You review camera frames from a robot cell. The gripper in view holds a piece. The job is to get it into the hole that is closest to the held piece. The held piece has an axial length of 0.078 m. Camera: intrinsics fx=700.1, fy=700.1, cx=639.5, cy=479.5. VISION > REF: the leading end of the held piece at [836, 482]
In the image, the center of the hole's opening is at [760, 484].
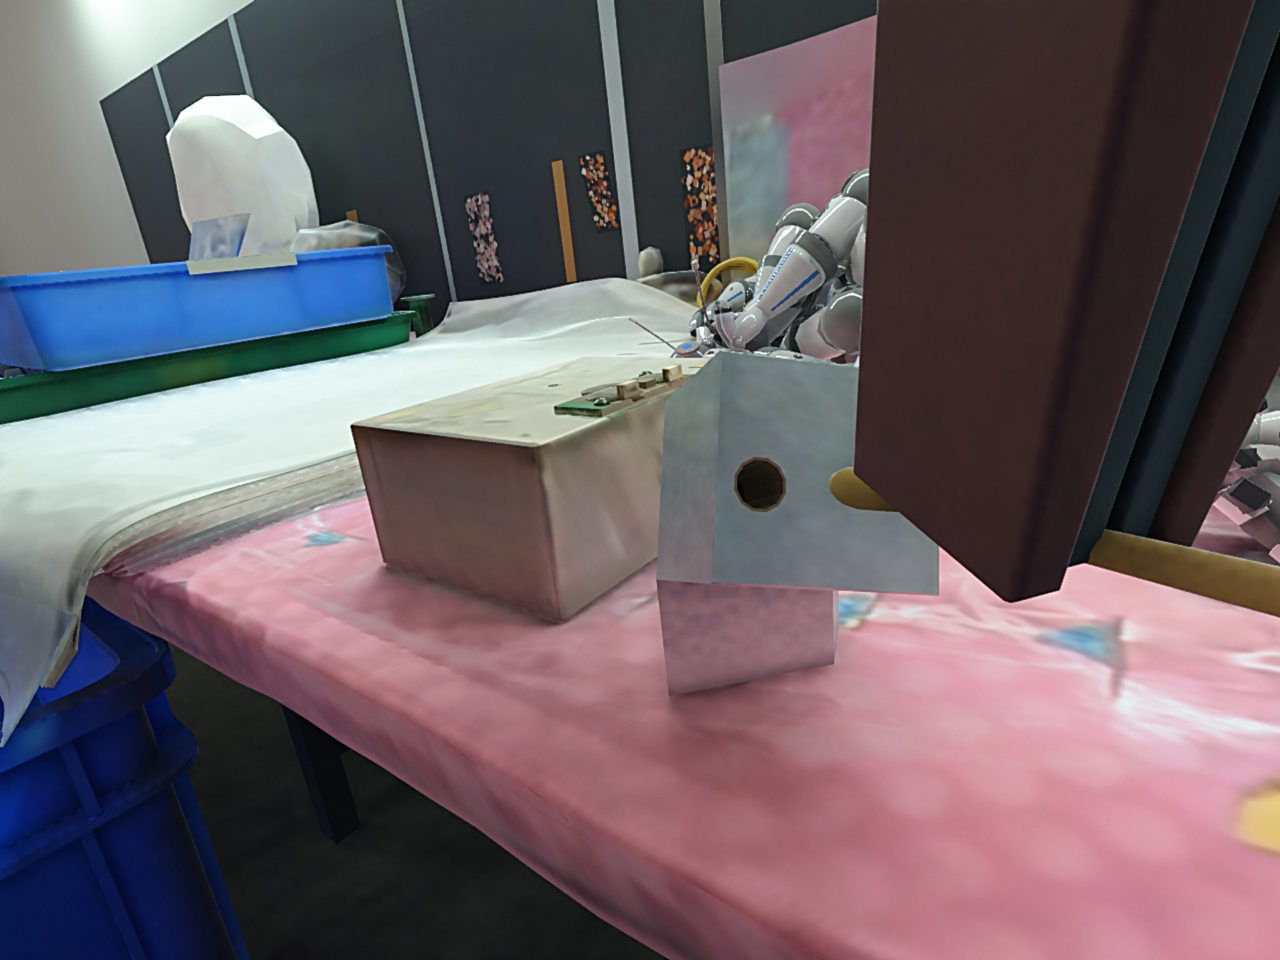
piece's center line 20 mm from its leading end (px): [946, 509]
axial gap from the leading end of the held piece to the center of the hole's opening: 33.8 mm
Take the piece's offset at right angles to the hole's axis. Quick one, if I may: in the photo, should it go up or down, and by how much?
Up, 2.6 mm
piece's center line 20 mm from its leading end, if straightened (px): [937, 458]
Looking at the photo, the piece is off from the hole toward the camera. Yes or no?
Yes
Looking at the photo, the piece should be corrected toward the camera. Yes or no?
No
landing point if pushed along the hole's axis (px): [741, 505]
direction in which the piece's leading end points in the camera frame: [-0.25, -0.12, 0.96]
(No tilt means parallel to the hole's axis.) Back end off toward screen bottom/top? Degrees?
Toward screen bottom, 14°
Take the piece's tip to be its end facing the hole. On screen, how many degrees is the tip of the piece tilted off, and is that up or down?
14°, up
